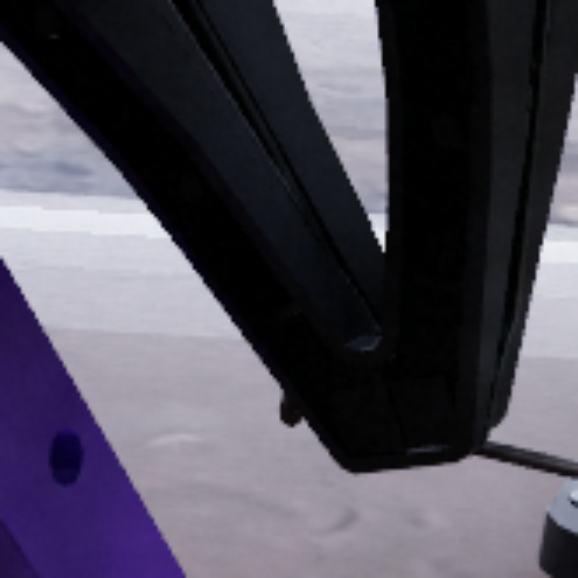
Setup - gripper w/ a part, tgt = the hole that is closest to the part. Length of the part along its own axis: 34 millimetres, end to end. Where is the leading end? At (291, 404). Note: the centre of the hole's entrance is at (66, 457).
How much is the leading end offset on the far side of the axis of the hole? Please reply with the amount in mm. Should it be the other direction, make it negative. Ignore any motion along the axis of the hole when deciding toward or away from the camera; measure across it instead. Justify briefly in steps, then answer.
Leading end at (291, 404), hole at (66, 457)
Gap along the axis ≈ 22.2 mm
Pushed straight in, it lands at (96, 397)
Its miss has a component of 26.9 px farther from the camera
Scale that way ≈ 5.48 px/mm
Offset = 26.9 / 5.48 = 4.9 mm
=> 4.9

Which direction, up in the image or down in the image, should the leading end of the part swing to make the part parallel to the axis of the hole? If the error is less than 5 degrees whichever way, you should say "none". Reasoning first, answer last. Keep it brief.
Leading end at (291, 404)
20 mm back along its center line: (480, 447)
If it were straight, that would be at (489, 410)
The difference has a component of 37.7 px down in the image
At about 11.22 px/mm, that's 37.7 / 11.22 = 3.4 mm
Its back end leans asin(3.4 / 20) = 10° that way, so its leading end points up in the image
=> down

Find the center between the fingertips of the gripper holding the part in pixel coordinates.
(405, 432)

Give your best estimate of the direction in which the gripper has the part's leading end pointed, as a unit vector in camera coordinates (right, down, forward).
[-0.80, -0.27, 0.54]

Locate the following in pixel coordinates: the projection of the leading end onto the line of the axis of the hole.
(263, 467)

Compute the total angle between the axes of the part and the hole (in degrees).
10 degrees
